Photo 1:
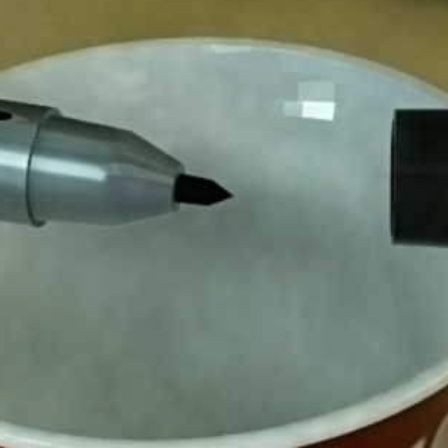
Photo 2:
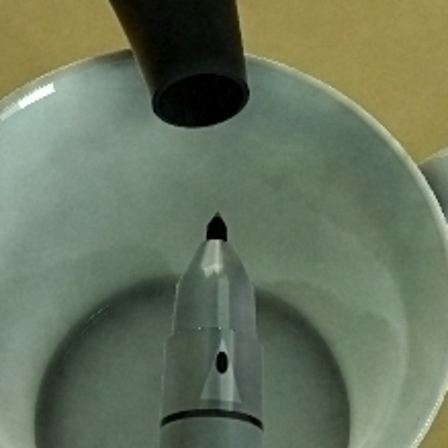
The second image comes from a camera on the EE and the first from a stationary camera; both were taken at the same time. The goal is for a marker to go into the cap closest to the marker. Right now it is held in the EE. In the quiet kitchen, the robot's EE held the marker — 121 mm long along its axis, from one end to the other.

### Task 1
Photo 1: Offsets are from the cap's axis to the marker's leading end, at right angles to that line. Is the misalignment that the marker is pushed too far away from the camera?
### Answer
Yes

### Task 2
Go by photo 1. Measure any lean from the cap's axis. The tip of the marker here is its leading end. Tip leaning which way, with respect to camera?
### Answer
Toward the camera.

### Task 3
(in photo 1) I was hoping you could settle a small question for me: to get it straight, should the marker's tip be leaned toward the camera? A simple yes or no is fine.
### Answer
No

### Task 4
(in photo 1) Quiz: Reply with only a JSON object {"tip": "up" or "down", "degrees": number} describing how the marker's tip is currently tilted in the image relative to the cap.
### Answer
{"tip": "down", "degrees": 8}

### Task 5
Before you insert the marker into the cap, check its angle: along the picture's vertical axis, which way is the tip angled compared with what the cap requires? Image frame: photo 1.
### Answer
Down

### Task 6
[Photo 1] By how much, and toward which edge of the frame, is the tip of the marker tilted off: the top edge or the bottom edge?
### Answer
8° toward the bottom edge

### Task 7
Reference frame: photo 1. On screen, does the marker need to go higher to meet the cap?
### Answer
Yes

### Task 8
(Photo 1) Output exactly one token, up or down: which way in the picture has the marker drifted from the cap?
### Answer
down

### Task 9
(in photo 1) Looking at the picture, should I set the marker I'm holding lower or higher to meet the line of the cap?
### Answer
higher
